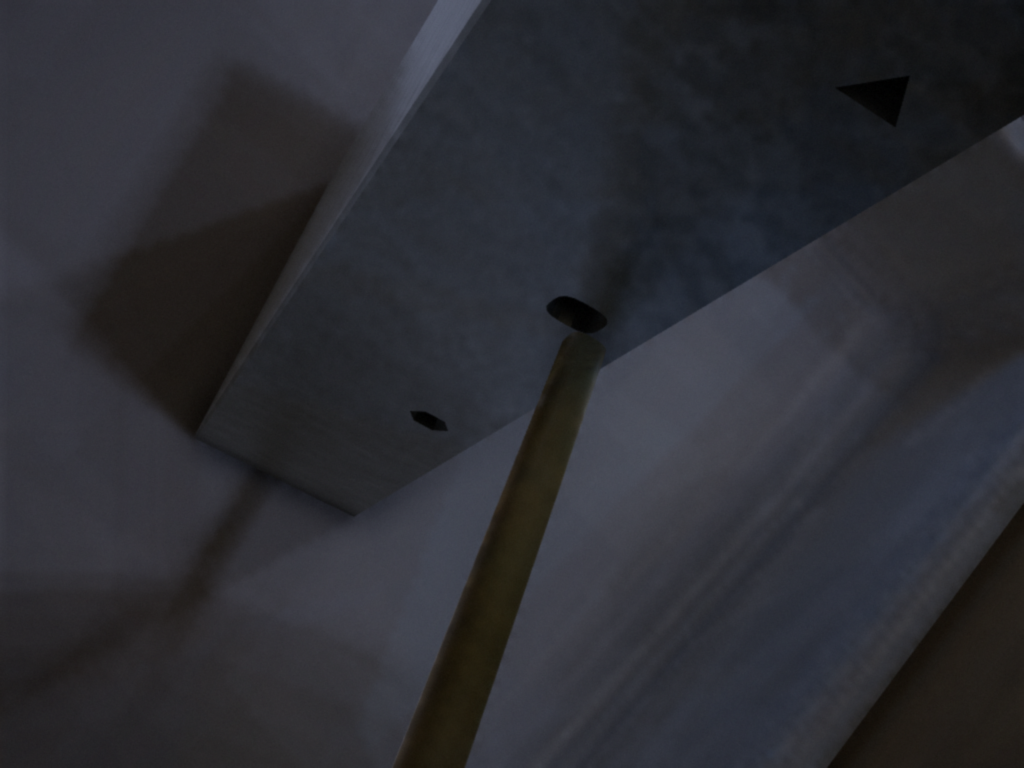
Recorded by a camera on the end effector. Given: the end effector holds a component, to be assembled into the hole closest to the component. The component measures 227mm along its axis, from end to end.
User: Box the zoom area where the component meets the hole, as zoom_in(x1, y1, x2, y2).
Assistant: zoom_in(370, 230, 720, 580)
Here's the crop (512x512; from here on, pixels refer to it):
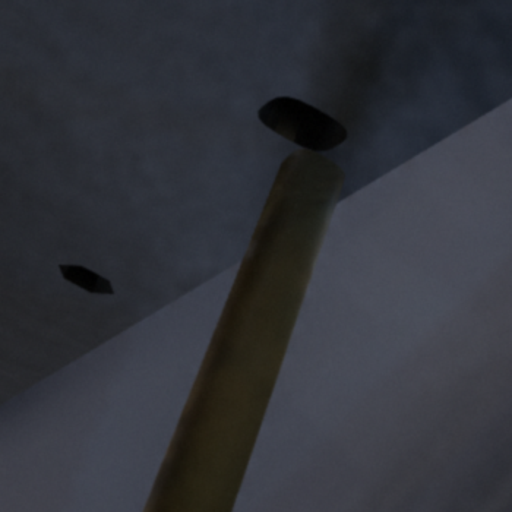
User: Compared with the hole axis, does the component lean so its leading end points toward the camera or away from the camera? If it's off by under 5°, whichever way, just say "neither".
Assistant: Away
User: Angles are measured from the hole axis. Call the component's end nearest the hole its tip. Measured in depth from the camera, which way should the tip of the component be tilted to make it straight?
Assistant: Toward the camera
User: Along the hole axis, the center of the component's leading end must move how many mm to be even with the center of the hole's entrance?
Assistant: 1.8 mm
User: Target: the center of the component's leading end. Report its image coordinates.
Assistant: [312, 171]
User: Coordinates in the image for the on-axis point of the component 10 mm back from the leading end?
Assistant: [269, 288]
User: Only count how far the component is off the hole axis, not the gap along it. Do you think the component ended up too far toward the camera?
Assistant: No
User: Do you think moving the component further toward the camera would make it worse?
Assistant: No
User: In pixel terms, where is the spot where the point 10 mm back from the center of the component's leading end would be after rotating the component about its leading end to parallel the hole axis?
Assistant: [260, 301]
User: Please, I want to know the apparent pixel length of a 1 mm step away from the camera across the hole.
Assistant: 7.0
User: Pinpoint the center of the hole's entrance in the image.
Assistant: [302, 124]
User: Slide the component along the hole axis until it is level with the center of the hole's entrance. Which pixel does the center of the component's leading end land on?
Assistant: [321, 149]
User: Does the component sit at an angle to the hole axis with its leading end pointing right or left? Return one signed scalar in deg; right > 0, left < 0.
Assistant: -1
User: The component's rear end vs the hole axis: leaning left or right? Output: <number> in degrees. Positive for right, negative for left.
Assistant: 1
